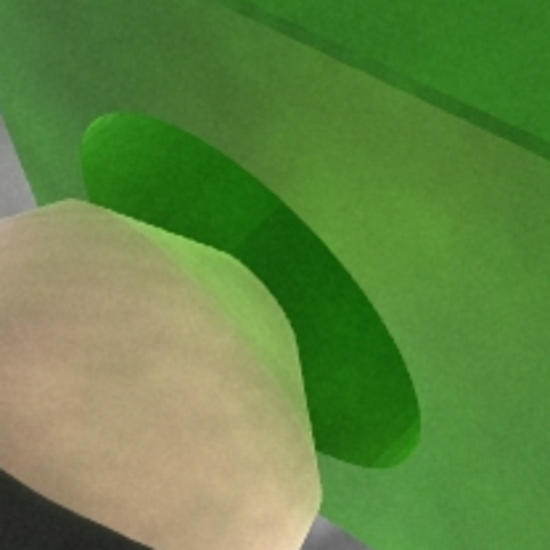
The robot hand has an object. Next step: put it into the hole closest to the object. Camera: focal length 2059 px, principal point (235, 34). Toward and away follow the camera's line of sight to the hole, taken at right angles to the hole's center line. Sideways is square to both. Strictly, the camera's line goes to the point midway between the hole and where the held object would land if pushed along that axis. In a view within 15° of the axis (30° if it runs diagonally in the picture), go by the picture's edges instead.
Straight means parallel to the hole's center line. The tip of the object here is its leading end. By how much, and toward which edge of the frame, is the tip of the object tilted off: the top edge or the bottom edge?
4° toward the bottom edge

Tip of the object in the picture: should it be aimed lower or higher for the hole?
higher

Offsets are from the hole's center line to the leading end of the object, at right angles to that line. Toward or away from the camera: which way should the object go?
Away from the camera

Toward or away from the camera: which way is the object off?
Toward the camera

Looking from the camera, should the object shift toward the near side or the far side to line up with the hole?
Far side

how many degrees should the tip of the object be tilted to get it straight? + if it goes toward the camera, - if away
-3°
